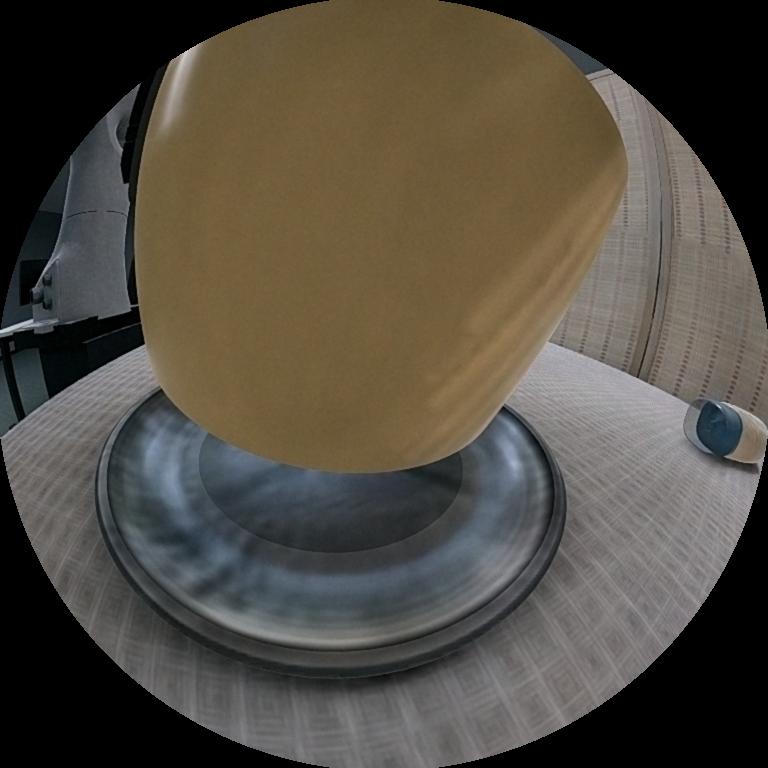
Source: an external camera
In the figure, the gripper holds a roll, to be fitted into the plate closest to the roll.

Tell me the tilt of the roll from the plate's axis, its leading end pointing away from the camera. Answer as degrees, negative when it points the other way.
19
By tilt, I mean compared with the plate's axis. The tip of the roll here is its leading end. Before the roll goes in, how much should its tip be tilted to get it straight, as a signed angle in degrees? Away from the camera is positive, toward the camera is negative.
-19°
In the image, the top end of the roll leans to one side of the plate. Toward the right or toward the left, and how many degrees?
Toward the right, 9°
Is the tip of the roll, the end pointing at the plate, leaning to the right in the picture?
No
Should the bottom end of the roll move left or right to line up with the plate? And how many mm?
1.2 mm right
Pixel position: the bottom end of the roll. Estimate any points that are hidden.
(335, 313)
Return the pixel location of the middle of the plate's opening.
(332, 408)
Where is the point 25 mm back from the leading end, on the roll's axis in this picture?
(360, 225)
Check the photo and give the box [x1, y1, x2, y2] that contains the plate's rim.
[106, 352, 553, 644]
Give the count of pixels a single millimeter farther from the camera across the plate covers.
1.4
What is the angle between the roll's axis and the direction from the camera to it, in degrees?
65
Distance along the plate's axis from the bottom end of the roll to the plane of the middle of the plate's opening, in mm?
28.5 mm
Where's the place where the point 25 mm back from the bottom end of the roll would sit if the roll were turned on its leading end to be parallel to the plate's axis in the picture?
(344, 224)
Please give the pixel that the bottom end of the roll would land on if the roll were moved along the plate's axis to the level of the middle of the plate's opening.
(329, 406)
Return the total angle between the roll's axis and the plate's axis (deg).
21
